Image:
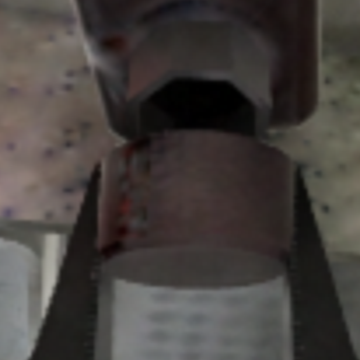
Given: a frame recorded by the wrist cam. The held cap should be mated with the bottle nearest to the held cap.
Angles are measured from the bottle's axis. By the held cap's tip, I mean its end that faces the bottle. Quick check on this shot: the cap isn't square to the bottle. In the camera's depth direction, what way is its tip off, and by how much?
Toward the camera, 25°
